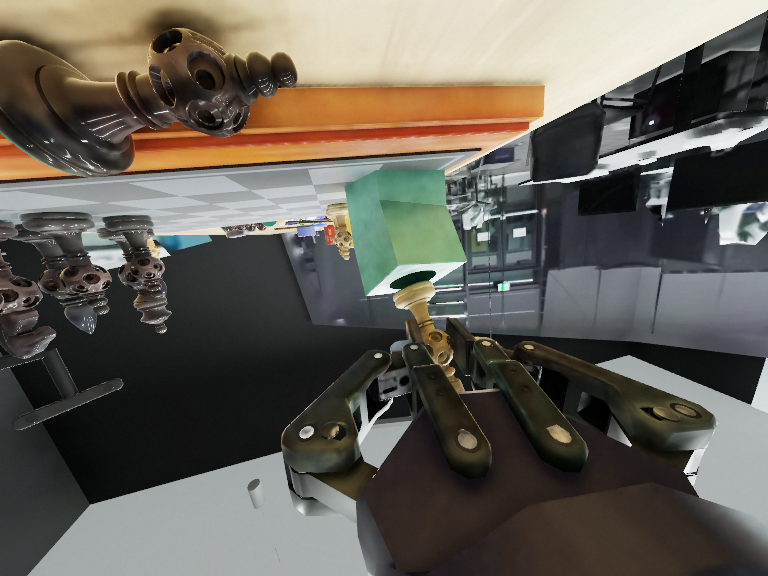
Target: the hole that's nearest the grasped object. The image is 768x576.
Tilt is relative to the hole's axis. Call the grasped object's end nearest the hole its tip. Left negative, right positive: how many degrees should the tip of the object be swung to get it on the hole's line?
4°

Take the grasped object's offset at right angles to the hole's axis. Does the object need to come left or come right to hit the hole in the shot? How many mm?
Right, 2 mm

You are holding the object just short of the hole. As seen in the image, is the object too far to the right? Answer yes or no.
No

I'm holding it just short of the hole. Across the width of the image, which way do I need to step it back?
To the right.
